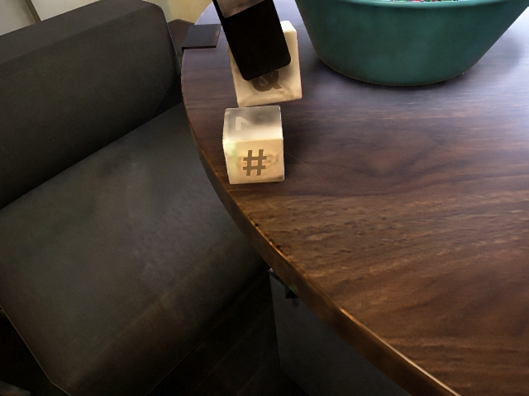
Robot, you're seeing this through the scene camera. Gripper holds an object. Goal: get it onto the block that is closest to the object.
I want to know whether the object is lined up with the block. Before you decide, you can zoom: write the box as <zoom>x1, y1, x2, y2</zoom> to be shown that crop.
<zoom>180, 20, 360, 200</zoom>
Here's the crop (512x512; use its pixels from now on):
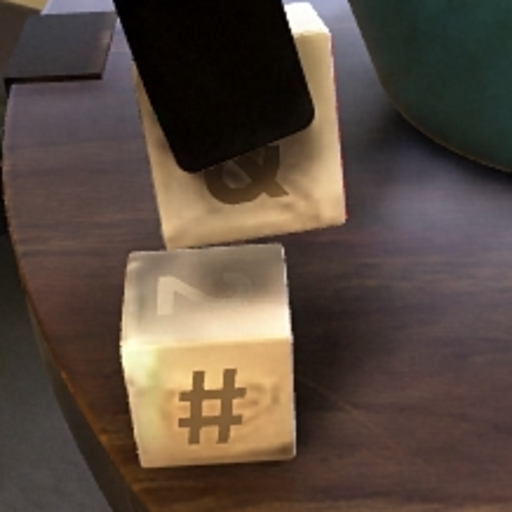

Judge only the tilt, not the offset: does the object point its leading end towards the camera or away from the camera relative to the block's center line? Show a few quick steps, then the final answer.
If it were straight, the object would be seen about 59° from end-on
It's seen about 72° from end-on
Its top leans 72 - 59 = 13° away from the camera, so its leading end points towards the camera
Answer: Towards

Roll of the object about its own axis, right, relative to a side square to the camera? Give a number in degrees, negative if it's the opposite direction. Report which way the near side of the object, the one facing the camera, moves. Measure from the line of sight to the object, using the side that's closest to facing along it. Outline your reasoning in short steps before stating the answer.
Across its leading end, its midline runs from x=165, y=224 to x=336, y=198
Square to the camera, that would run from x=165, y=224 to x=336, y=199
So it's rolled about 1° right
Answer: 1

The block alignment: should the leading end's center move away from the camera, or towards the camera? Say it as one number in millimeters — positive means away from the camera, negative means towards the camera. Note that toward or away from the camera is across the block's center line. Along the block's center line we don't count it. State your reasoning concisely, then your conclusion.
Leading end at x=250, y=211, block at x=204, y=290
Gap along the axis ≈ 13.1 mm
Pushed straight on, it lands at x=254, y=276
Its miss has a component of 10.3 px away from the camera
Scale that way ≈ 3.2 px/mm
Offset = 10.3 / 3.2 = 3.2 mm
Answer: -3.2

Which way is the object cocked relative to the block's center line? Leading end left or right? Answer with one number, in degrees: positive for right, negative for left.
4

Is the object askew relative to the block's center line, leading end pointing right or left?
Right

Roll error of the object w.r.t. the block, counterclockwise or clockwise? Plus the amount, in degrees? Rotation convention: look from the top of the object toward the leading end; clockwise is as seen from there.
Counterclockwise, 3 degrees

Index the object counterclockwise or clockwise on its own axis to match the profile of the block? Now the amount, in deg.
Clockwise, 3 degrees
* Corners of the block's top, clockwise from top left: x=126, y=250, x=283, y=240, x=292, y=336, x=117, y=347
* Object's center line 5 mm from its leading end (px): x=246, y=183
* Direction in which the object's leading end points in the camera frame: [0.14, 0.83, 0.54]
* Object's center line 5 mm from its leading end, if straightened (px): x=249, y=185
